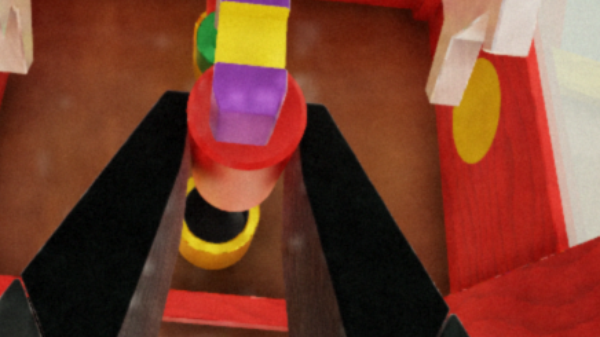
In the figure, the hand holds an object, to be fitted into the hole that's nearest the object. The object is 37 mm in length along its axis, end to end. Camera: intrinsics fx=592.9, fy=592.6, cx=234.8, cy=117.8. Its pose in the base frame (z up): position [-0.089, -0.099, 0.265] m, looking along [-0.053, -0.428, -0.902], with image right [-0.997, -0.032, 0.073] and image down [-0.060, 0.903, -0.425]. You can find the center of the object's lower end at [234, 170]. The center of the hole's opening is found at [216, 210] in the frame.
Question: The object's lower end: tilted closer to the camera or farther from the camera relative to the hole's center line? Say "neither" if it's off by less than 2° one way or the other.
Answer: Farther
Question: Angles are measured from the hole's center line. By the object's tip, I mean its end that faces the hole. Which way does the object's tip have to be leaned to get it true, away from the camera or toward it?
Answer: Toward
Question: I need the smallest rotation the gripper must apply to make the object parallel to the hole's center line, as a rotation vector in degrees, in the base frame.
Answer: [8, -1, 0]
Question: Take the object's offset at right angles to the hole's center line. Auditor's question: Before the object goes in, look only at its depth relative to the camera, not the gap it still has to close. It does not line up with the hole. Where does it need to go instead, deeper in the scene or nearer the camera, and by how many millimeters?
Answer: Deeper in the scene, 4 mm
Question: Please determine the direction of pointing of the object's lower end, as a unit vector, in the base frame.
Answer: [-0.02, -0.13, -0.99]
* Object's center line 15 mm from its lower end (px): [239, 147]
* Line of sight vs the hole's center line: 17°
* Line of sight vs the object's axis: 13°
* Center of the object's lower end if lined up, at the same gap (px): [226, 144]
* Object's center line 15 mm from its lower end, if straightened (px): [242, 134]
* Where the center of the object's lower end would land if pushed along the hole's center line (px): [222, 229]
